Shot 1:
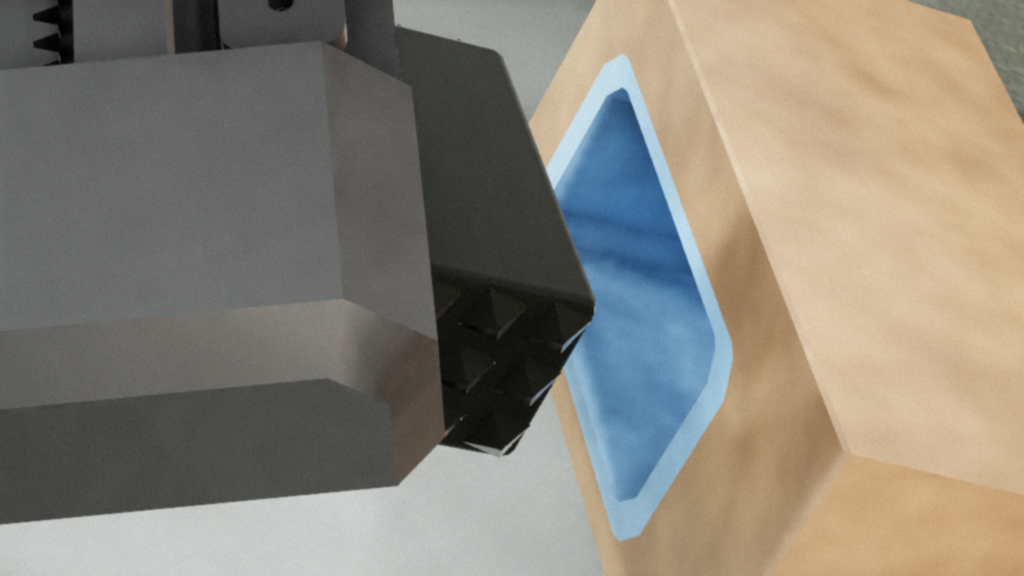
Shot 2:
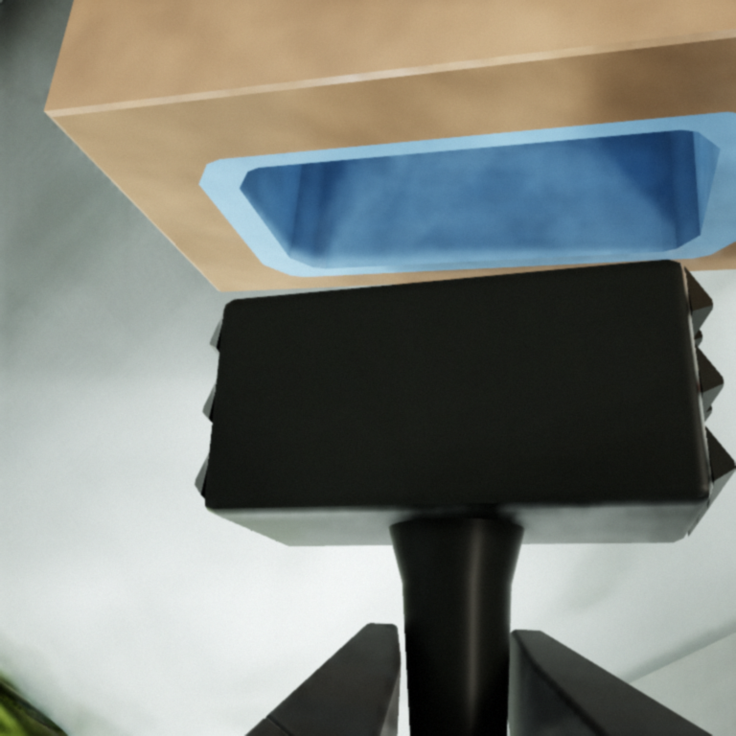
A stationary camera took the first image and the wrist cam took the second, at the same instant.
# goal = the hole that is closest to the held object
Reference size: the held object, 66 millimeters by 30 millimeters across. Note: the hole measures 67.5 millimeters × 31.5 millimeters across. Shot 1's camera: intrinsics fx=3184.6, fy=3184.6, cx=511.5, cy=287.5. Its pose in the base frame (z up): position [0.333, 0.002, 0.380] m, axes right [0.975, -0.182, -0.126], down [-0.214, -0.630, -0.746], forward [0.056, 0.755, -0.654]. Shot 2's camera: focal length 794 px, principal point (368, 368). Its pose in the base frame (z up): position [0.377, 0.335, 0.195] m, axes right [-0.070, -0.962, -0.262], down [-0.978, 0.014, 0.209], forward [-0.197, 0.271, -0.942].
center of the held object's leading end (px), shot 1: (508, 249)
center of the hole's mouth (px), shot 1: (620, 288)
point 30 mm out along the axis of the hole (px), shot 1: (437, 241)
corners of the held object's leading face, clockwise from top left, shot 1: (503, 45), (605, 311), (514, 466), (423, 194)
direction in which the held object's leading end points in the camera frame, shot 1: [0.88, 0.19, 0.44]
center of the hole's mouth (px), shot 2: (471, 211)
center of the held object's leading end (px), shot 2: (453, 321)
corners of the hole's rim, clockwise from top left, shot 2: (226, 170), (725, 125), (696, 250), (298, 270)
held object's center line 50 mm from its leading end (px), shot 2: (457, 694)
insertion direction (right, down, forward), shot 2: [0.08, -0.94, 0.34]
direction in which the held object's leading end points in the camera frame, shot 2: [0.03, -0.93, 0.36]
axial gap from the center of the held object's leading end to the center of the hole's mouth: 18.5 mm
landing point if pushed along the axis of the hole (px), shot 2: (459, 210)
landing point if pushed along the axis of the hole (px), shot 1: (620, 277)
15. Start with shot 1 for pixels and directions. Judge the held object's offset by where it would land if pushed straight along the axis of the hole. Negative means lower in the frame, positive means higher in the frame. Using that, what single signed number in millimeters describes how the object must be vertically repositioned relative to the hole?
-1.4 mm
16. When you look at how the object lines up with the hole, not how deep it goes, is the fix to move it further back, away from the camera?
No
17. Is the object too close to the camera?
No.
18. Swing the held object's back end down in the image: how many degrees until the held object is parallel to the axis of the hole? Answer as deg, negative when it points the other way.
-2
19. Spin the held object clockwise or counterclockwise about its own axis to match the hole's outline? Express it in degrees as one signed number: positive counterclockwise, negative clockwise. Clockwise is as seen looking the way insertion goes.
0
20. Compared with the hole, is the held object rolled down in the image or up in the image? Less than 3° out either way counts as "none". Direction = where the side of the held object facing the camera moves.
none
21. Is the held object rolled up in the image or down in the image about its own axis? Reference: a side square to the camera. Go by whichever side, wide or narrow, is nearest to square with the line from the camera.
down
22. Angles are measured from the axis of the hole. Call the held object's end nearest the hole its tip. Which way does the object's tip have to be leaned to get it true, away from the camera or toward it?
Toward
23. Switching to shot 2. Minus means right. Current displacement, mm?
1.8 mm
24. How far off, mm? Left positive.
1.8 mm
